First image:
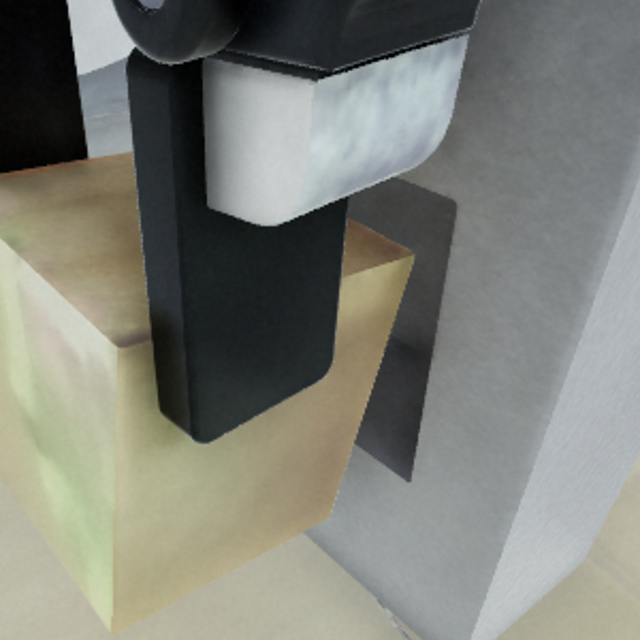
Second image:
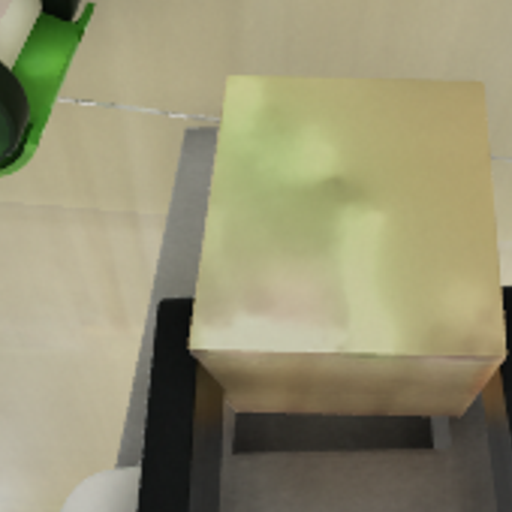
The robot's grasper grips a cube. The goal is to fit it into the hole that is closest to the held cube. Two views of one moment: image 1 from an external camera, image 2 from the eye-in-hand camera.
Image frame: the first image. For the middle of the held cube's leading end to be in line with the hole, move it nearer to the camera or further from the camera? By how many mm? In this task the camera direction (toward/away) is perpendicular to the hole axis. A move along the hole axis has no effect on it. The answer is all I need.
Nearer, 7.7 mm
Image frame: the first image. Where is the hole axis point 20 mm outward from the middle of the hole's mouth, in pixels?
[219, 356]
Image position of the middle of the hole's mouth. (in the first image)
[313, 300]
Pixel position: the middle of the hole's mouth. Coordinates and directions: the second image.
[330, 335]
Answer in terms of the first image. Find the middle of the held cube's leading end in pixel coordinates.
[268, 333]
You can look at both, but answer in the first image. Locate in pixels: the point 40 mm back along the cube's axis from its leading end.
[66, 404]
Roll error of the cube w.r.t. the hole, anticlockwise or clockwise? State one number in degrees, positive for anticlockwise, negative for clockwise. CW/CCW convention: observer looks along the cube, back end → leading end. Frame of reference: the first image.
-3
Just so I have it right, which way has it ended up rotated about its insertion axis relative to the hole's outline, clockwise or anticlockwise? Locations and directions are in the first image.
Clockwise
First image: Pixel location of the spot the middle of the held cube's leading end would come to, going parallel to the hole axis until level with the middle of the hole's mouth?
[294, 318]
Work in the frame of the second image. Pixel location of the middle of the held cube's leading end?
[351, 297]
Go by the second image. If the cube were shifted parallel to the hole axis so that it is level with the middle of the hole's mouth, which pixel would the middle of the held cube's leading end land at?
[351, 311]
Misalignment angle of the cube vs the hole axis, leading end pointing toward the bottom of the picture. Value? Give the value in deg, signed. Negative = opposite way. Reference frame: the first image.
9
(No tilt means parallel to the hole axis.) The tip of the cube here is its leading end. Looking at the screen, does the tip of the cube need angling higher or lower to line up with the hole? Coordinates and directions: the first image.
Higher
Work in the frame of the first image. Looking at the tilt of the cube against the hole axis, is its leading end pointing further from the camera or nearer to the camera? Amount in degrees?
Further, 10°
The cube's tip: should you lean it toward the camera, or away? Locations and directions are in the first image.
toward
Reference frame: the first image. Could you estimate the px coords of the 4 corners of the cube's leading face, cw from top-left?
[202, 137], [419, 252], [331, 518], [179, 381]
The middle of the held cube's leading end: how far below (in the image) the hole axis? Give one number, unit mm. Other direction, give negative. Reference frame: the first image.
0.9
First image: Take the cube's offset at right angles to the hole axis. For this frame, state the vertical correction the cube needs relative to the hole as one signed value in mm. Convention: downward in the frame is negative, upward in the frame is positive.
+0.9 mm
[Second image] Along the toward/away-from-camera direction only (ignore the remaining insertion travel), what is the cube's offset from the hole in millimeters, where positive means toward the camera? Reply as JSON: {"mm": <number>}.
{"mm": -6.1}
